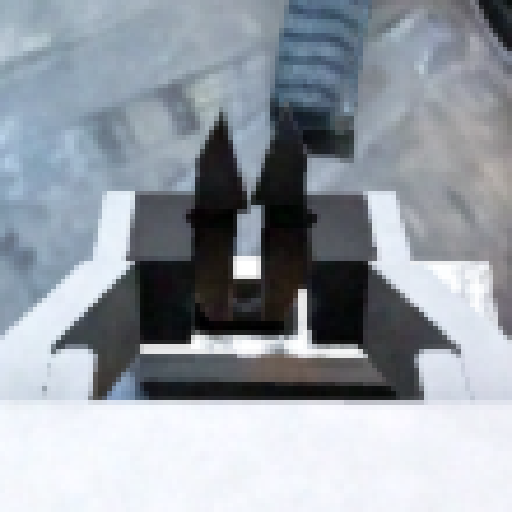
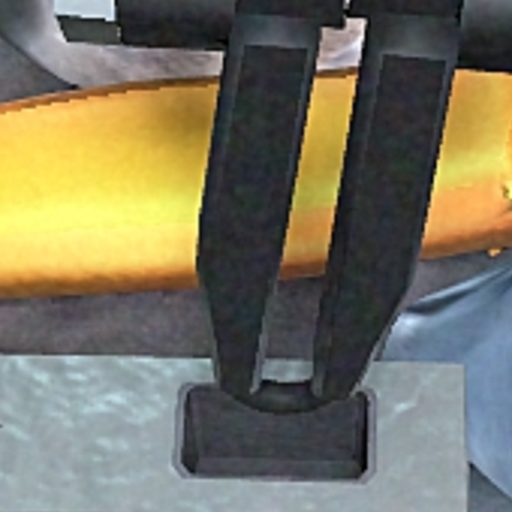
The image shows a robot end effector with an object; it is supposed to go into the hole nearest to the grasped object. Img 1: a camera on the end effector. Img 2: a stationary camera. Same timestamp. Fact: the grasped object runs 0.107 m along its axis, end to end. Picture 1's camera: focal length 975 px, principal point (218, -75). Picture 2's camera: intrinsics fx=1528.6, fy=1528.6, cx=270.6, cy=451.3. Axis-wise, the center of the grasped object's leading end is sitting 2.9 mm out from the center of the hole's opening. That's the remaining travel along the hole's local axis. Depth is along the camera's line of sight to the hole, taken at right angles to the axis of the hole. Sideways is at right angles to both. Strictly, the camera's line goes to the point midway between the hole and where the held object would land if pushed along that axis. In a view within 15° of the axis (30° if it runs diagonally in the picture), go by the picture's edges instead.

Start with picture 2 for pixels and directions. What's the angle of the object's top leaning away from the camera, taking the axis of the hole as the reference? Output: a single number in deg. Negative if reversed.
0
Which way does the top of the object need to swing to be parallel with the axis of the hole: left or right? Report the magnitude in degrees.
Left, 5°
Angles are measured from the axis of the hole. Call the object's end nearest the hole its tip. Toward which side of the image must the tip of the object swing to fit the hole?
Right
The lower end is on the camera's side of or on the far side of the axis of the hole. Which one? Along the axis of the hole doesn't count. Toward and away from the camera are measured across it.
Far side
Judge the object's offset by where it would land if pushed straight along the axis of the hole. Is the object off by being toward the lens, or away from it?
Away from the lens, 2.2 mm.
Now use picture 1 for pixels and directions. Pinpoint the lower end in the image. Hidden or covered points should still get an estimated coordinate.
(245, 313)
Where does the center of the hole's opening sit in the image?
(245, 306)
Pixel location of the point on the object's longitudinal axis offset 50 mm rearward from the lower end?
(248, 242)
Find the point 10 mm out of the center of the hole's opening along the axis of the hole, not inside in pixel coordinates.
(250, 294)
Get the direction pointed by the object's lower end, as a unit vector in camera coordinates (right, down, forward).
[0.01, 0.58, 0.82]
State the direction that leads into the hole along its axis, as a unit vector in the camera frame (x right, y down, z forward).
[-0.07, 0.58, 0.81]
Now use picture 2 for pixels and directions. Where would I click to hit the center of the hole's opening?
(275, 432)
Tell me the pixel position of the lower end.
(279, 405)
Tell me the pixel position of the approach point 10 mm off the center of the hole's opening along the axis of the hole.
(274, 394)
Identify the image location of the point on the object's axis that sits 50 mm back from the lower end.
(321, 159)
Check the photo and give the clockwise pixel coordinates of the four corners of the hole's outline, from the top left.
(185, 386), (368, 389), (368, 479), (180, 475)
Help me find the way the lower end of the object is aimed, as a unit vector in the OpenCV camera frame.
[-0.07, 0.42, 0.90]
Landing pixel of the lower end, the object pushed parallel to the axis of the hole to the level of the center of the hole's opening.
(280, 415)
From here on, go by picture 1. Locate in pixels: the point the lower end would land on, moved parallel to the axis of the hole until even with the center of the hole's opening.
(243, 316)
